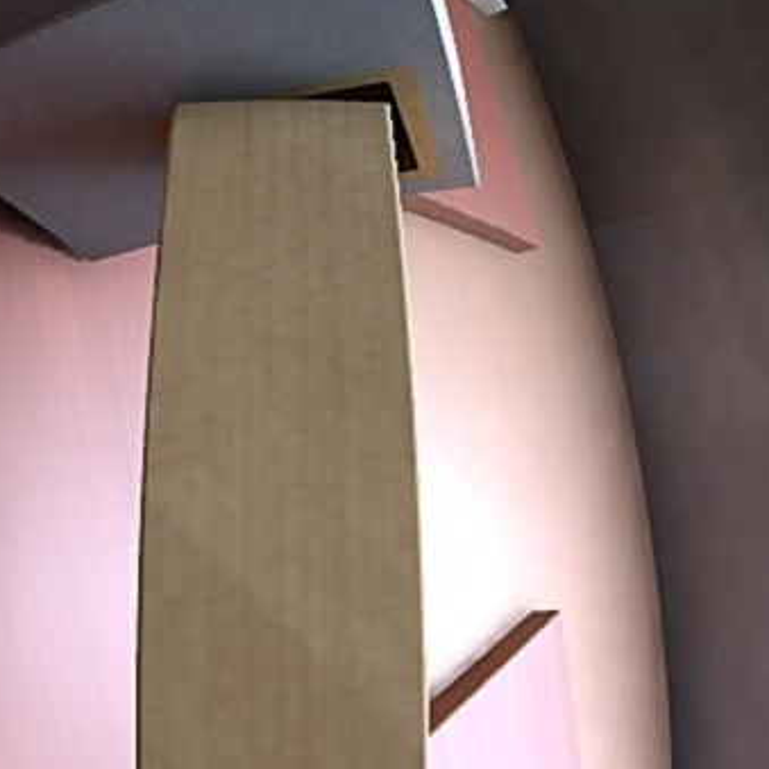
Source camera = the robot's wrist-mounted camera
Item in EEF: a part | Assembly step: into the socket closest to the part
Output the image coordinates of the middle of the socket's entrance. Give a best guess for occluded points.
(302, 146)

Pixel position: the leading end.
(280, 147)

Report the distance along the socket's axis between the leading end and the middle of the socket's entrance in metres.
0.004 m

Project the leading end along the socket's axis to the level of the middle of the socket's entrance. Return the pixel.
(280, 133)

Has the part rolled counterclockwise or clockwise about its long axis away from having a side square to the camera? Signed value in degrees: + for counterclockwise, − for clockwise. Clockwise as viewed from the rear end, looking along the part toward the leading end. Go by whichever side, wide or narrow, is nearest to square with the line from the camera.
0

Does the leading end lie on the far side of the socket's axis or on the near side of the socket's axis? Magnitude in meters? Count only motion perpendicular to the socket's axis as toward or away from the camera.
0.005 m to the near side

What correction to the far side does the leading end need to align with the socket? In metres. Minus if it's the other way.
0.005

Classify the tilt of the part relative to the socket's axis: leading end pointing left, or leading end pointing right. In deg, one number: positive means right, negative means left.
1

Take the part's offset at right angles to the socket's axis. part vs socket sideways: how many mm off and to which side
4 mm, left

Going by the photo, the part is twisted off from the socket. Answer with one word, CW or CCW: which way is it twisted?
CW

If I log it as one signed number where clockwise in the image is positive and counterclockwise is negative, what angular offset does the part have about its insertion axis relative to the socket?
20°

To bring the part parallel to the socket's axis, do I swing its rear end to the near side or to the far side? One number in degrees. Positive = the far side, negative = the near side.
6
